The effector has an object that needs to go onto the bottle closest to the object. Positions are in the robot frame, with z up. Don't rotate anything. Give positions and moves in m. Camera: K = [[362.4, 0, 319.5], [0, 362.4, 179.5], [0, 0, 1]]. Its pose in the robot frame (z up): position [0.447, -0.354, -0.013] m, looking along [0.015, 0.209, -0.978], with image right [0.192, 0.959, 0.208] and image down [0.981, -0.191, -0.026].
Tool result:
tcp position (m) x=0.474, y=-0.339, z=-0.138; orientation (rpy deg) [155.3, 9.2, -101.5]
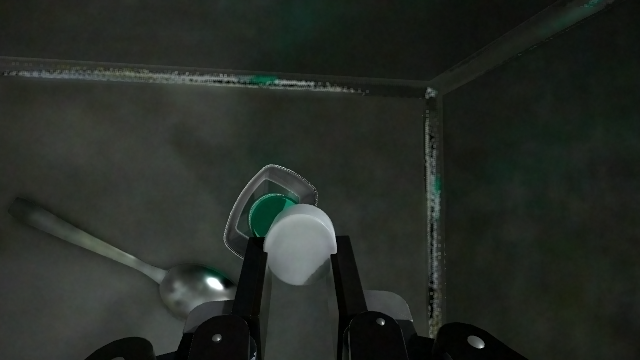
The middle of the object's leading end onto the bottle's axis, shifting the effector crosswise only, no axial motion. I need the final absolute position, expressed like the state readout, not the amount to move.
x=0.468, y=-0.346, z=-0.138
